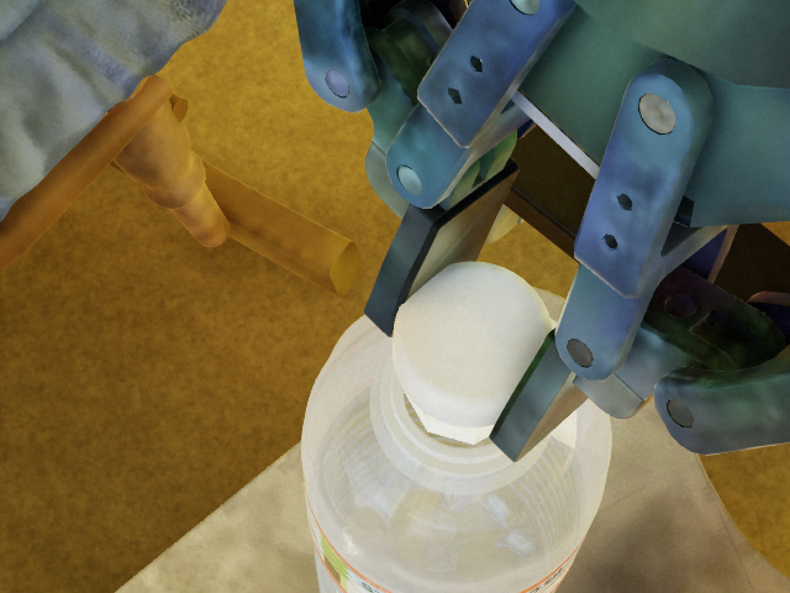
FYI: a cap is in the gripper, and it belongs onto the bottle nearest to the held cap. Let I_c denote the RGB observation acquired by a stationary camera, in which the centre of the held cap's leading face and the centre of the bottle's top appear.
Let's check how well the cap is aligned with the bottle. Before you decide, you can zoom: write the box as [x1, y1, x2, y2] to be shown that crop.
[340, 220, 610, 490]
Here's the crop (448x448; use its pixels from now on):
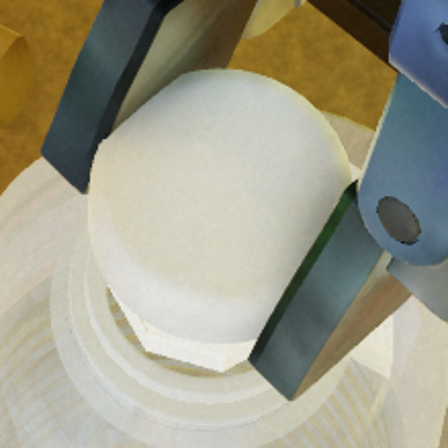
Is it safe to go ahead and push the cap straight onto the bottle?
Yes. It's lined up and straight, so guide it straight on.
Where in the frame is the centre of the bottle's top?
(212, 255)
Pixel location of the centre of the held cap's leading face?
(219, 218)
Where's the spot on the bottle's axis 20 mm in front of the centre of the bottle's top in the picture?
(222, 199)
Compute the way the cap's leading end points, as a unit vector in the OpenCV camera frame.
[0.01, 0.33, 0.94]
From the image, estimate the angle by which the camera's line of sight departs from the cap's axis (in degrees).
18°
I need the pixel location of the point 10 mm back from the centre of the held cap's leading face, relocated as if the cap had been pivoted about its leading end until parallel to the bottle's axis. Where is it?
(224, 189)
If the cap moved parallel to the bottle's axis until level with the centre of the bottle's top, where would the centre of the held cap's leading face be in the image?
(213, 254)
